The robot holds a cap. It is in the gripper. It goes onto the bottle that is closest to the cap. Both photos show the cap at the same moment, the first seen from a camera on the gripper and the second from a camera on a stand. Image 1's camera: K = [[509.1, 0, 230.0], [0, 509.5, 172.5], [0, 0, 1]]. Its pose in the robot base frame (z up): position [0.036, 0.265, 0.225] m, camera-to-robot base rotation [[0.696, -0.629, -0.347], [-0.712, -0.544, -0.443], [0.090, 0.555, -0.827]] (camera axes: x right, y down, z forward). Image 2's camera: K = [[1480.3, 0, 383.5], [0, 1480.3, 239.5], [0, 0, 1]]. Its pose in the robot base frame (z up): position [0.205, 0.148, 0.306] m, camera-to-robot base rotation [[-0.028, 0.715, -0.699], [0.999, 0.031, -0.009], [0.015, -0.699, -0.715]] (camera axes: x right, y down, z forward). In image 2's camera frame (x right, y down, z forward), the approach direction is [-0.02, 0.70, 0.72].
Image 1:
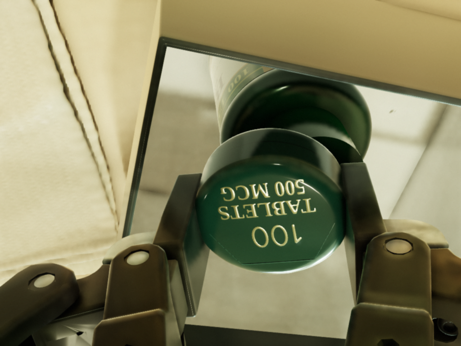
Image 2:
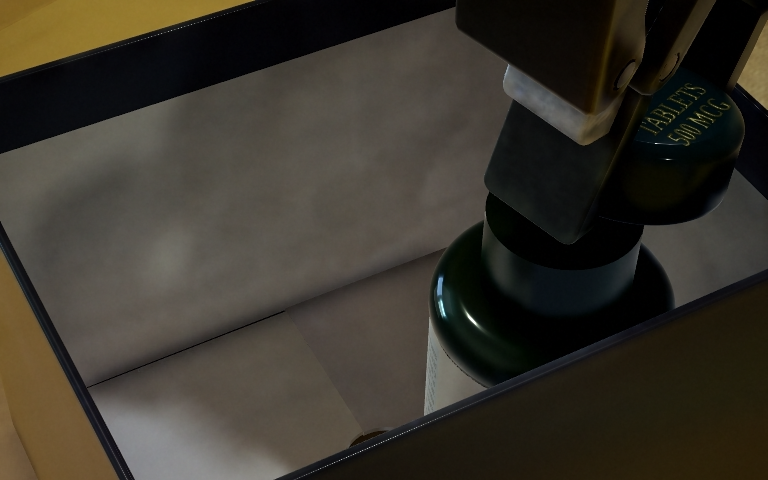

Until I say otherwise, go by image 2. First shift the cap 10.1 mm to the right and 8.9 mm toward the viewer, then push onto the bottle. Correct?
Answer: No. That move goes the wrong way. Swing the cap's rear end 4 deg to the left and 11 deg toward the viewer, pivoting on its leading end. Shift the cap 10.1 mm to the left and 8.9 mm toward the viewer. Then guide it straight on.
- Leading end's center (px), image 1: [272, 186]
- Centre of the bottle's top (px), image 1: [313, 182]
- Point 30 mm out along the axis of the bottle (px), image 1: [341, 252]
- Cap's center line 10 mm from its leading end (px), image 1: [270, 210]
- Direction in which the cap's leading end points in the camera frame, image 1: [0.10, -0.60, 0.79]
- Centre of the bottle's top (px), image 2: [564, 212]
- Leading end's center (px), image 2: [625, 168]
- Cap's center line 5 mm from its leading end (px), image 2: [630, 147]
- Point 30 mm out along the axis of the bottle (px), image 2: [582, 92]
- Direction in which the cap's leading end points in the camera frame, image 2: [-0.12, 0.81, 0.58]
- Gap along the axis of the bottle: 5.4 mm
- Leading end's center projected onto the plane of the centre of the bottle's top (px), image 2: [621, 189]
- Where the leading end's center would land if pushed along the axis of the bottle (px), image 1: [269, 175]
